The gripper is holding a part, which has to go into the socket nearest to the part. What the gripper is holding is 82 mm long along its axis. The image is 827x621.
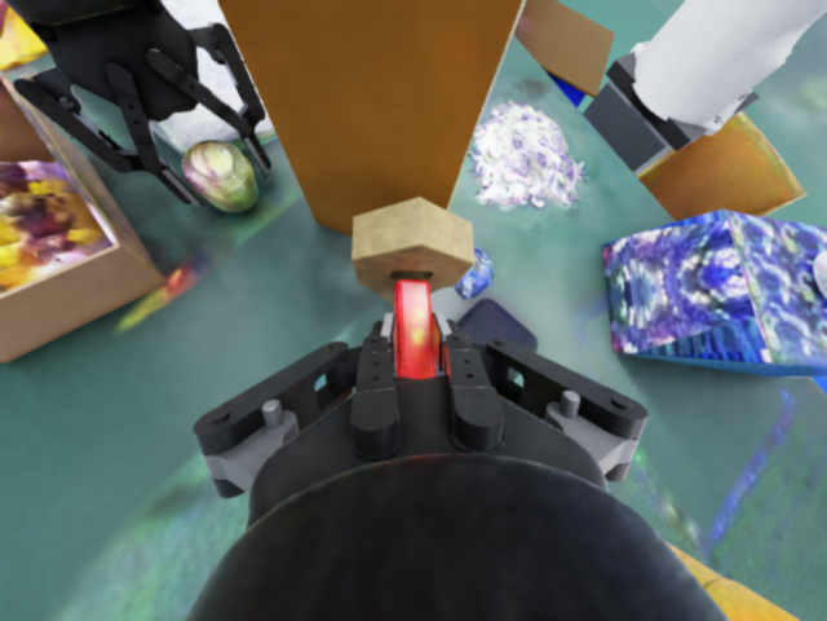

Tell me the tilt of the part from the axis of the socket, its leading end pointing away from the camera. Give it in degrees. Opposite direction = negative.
0.9

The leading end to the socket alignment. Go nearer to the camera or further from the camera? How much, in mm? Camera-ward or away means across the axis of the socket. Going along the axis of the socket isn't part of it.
Unclear from this view: probably between 6.0 mm nearer and 4.0 mm further. A closer look or another angle would help.

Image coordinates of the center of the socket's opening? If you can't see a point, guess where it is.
(411, 275)

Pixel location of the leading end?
(411, 281)

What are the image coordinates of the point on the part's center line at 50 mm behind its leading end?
(415, 353)

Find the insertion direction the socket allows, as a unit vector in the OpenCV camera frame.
[-0.03, -0.97, 0.23]

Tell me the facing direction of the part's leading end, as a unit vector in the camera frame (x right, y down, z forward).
[-0.04, -0.97, 0.25]

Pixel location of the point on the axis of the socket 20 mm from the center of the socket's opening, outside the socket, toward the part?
(412, 303)

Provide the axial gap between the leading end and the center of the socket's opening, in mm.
2.5 mm

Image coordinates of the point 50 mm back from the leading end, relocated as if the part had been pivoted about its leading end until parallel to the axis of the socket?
(413, 353)

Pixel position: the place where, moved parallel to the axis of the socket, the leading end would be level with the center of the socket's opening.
(411, 277)
